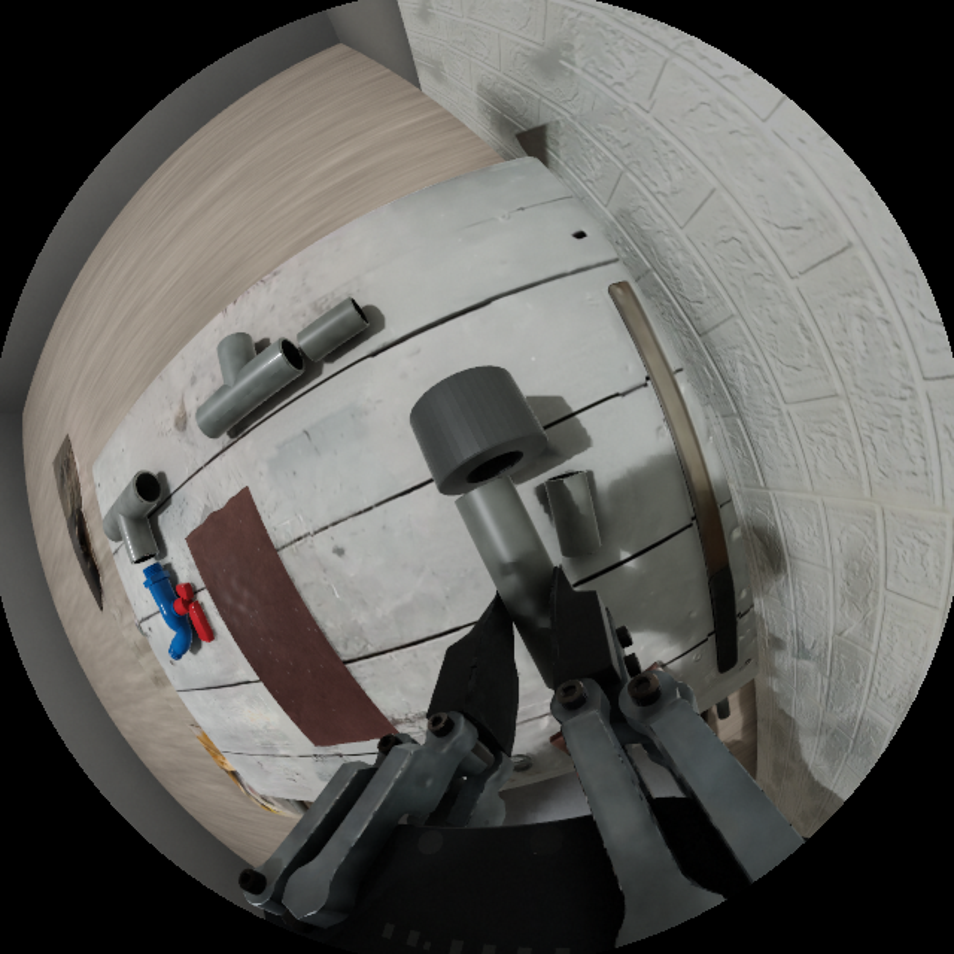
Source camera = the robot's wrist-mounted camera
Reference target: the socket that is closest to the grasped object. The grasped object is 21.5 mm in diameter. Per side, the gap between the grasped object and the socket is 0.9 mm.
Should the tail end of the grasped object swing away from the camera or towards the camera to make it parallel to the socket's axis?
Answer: towards
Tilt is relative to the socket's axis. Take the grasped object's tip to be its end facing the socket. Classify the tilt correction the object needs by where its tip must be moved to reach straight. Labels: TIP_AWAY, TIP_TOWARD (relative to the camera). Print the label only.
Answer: TIP_AWAY
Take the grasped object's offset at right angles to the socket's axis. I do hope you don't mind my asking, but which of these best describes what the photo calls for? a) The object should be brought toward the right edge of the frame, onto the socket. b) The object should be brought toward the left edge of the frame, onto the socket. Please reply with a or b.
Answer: a
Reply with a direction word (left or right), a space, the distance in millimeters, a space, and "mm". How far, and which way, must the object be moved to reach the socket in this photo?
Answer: right 7.5 mm
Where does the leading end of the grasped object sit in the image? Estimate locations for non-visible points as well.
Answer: [481, 489]
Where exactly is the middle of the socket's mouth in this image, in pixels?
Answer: [494, 467]
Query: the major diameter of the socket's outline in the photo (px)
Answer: 64
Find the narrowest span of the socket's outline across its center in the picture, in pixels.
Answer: 17
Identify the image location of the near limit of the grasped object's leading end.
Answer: [479, 486]
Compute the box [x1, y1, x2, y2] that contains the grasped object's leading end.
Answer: [454, 474, 509, 502]
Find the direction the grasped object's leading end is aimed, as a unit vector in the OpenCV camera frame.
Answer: [-0.44, -0.89, 0.15]
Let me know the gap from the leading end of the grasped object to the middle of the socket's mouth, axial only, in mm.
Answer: 6.0
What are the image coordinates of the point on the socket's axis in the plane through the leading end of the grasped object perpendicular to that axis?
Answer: [501, 481]
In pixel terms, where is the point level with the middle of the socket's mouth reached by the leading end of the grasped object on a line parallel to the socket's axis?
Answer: [474, 474]
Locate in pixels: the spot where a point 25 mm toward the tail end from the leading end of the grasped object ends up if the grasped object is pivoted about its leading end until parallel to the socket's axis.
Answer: [512, 553]
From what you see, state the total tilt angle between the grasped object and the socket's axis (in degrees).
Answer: 7.0
